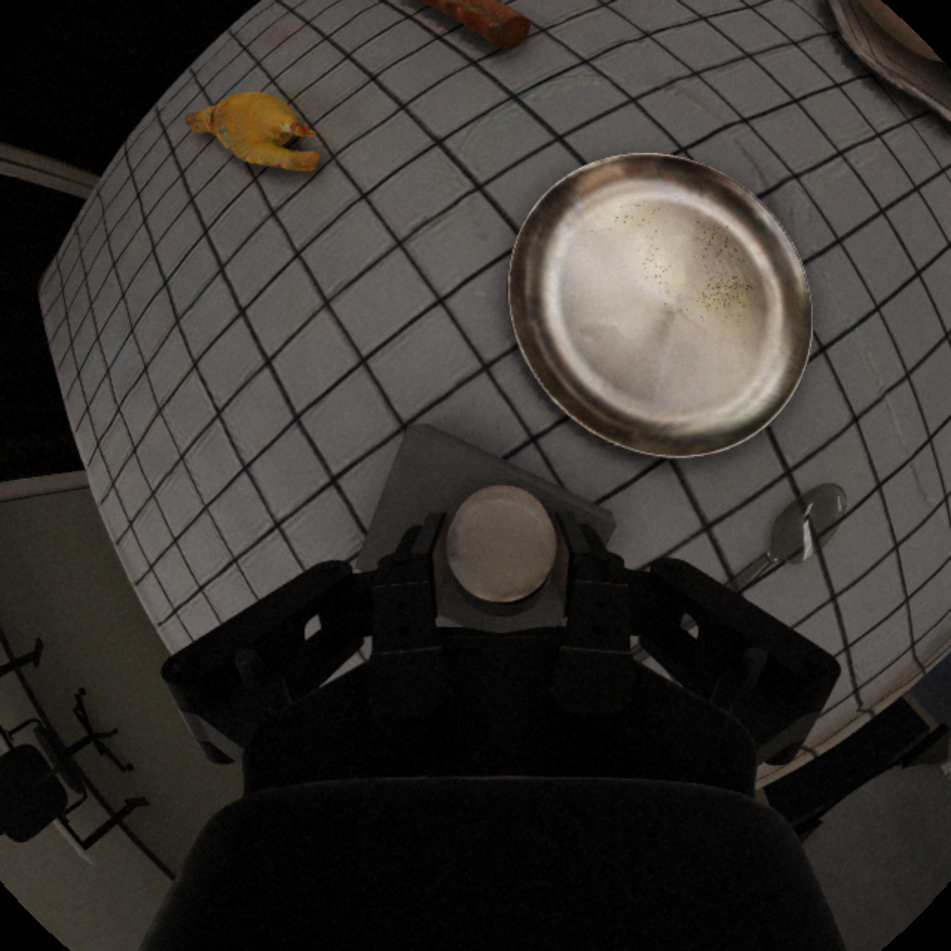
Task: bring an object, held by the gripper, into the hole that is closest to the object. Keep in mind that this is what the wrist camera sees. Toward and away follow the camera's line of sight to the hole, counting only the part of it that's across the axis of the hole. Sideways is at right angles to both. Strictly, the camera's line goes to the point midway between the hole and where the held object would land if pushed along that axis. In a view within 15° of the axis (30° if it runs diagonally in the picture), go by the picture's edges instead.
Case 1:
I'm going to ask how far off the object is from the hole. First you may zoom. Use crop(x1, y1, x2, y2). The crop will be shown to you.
crop(410, 340, 710, 640)
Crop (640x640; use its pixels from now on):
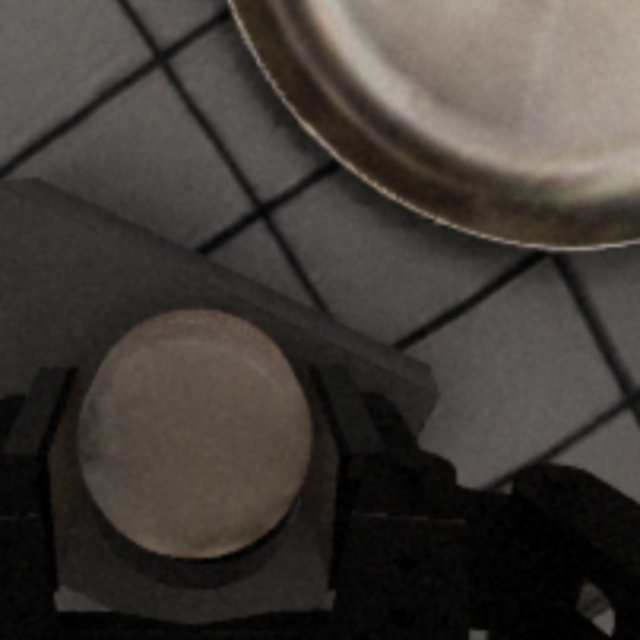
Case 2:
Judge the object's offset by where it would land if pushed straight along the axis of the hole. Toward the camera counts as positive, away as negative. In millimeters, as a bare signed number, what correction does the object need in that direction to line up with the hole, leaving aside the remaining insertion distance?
-16
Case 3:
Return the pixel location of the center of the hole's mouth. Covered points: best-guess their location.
(191, 489)
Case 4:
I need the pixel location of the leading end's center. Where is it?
(194, 418)
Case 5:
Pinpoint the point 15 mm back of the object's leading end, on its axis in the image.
(194, 442)
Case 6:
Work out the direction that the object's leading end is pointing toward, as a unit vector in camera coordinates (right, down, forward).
[0.06, -0.12, 0.99]
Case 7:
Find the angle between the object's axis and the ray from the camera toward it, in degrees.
15°
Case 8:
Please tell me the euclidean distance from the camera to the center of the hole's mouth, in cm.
17.6 cm
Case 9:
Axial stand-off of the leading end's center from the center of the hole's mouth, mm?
8 mm
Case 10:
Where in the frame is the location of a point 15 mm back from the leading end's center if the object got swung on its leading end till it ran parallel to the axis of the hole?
(179, 444)
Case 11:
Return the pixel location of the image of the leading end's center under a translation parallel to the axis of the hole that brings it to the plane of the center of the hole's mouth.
(201, 406)
